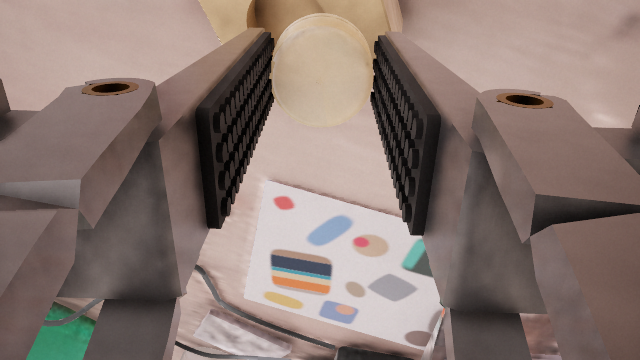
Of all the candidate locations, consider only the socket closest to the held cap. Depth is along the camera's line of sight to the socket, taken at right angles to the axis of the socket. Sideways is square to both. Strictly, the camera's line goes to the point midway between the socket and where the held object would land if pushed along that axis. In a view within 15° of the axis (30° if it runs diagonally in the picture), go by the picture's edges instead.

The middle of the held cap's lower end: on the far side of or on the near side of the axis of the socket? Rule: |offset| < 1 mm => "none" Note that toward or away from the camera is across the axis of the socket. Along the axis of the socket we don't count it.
Near side
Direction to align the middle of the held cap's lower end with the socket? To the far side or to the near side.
Far side
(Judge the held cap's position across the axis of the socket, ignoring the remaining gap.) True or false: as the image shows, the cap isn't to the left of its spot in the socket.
True
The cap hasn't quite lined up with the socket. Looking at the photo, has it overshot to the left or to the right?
It has overshot to the right.
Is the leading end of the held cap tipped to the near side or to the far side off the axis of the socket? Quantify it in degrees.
Far side, 17°
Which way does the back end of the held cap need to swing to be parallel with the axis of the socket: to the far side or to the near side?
Far side
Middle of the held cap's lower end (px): (322, 64)
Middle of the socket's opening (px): (287, 28)
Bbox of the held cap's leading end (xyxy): [273, 12, 370, 110]
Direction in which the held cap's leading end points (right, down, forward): [0.02, -0.50, 0.87]
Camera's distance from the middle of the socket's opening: 17.2 cm
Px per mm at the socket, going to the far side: 2.5
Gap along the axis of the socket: 30 mm
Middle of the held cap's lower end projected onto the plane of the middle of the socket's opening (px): (336, 22)
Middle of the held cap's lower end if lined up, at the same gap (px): (265, 69)
